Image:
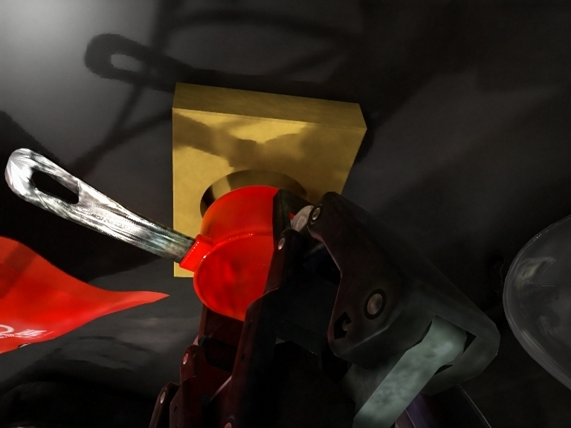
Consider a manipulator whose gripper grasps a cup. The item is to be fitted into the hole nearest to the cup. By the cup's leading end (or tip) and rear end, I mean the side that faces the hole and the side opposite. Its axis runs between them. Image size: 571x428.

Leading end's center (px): (256, 227)
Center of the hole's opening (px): (255, 209)
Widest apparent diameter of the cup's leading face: 106 px
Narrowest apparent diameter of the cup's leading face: 81 px
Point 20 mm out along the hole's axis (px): (257, 242)
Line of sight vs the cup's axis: 40 deg
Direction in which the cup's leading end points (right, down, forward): [-0.09, -0.62, 0.78]
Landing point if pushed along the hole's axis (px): (255, 209)

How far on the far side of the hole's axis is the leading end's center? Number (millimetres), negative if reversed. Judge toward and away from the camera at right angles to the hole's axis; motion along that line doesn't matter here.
0

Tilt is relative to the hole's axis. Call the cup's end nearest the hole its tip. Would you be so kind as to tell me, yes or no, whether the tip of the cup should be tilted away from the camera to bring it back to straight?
No
